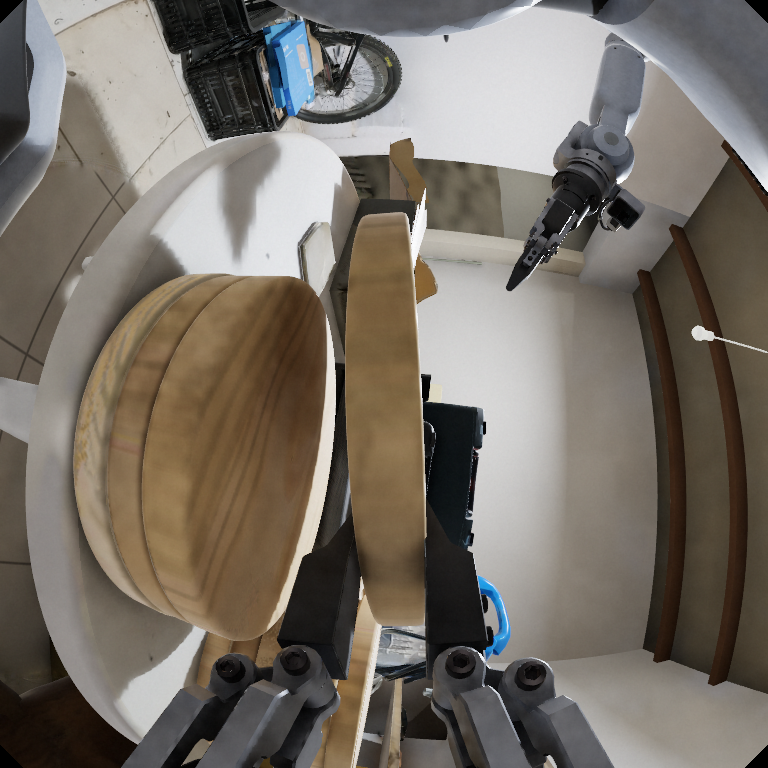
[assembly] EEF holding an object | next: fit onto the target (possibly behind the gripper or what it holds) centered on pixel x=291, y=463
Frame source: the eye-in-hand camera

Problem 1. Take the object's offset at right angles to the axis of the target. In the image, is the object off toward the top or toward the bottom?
Top

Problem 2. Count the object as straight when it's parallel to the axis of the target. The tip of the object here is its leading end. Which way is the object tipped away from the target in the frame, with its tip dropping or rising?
dropping

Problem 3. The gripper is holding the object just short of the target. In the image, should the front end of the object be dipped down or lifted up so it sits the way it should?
up

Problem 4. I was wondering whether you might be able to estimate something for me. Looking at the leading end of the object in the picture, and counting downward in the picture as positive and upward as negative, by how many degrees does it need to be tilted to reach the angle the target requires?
-9°

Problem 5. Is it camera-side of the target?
Yes.
